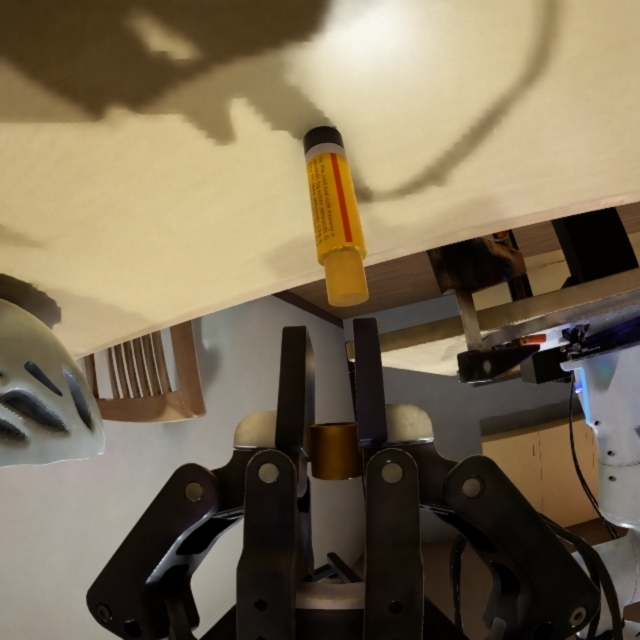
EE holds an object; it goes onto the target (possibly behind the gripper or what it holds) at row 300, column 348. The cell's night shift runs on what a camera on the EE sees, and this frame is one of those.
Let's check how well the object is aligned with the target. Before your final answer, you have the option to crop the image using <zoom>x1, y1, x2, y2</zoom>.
<zoom>180, 250, 470, 540</zoom>
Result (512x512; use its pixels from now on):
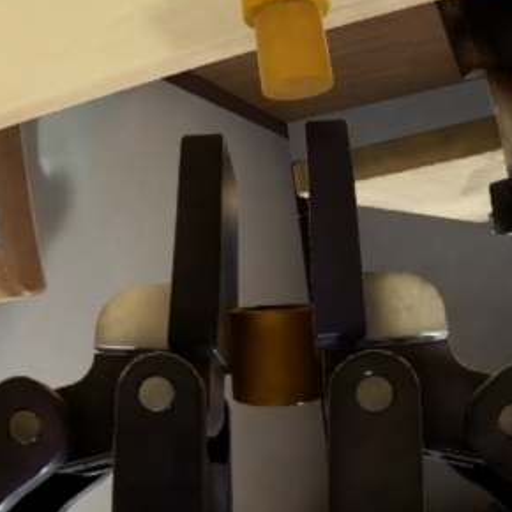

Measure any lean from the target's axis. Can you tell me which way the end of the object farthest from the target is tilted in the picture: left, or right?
Left

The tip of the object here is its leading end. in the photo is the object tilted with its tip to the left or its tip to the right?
right

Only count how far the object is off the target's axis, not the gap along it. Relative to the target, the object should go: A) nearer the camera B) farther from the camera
A

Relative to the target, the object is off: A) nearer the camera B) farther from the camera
B

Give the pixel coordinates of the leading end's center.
(274, 307)

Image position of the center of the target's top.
(298, 88)

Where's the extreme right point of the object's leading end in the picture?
(321, 304)

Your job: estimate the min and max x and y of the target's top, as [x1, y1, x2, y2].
[262, 75, 333, 99]

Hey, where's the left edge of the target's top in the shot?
(262, 93)

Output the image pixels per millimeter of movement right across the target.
6.2

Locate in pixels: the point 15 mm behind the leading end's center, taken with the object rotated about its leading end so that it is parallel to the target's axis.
(285, 394)

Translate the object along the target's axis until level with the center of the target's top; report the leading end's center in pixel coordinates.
(251, 109)
